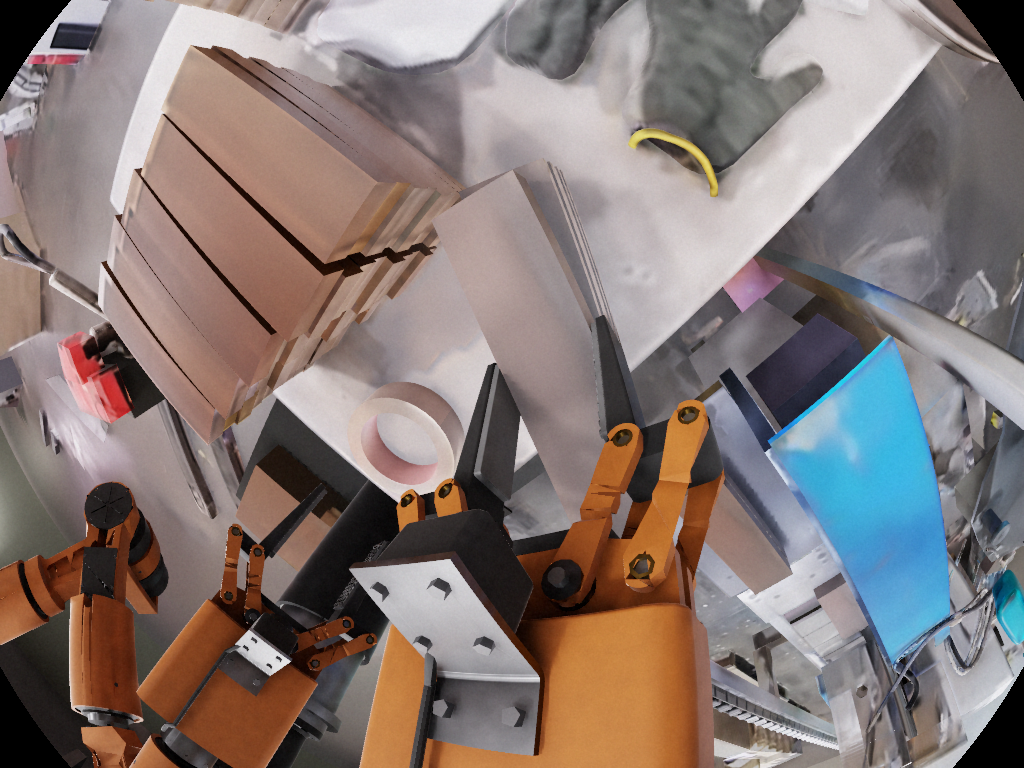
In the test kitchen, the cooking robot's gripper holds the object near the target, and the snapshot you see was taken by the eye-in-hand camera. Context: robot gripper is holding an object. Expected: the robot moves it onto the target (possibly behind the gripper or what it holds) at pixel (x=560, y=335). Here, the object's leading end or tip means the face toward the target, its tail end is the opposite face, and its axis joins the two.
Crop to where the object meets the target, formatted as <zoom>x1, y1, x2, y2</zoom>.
<zoom>270, 70, 820, 620</zoom>
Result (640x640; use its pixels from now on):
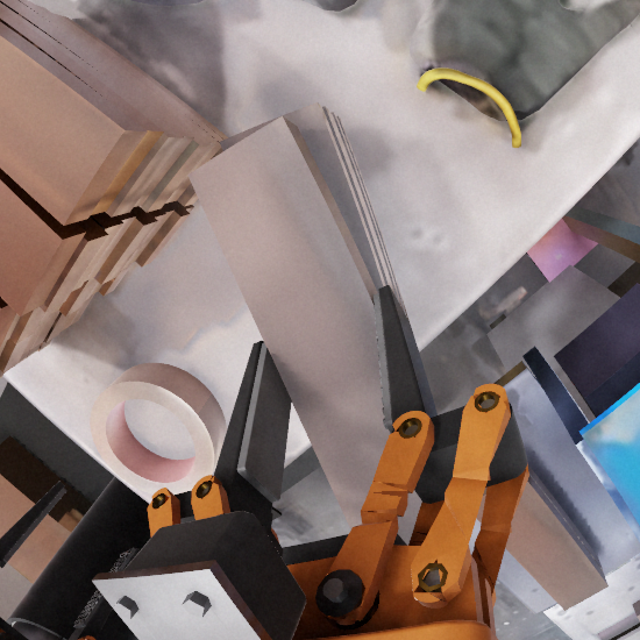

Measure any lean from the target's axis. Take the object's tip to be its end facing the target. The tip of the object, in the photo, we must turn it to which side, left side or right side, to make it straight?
left

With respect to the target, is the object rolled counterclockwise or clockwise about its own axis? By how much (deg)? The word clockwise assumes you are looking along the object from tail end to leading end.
counterclockwise, 7.9°

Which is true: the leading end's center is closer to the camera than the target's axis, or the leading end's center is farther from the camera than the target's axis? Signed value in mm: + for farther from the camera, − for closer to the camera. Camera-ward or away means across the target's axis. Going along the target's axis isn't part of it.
6.1

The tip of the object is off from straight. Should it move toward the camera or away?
toward

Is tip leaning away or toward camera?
away

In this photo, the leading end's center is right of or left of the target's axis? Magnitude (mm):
right, 4.4 mm

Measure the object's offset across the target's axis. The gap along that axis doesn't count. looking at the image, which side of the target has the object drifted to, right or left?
right
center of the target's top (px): [337, 309]
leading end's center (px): [340, 343]
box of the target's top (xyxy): [218, 101, 432, 474]
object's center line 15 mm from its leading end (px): [330, 351]
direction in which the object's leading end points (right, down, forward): [0.35, -0.25, 0.90]
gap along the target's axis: 22.3 mm
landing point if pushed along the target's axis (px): [344, 324]
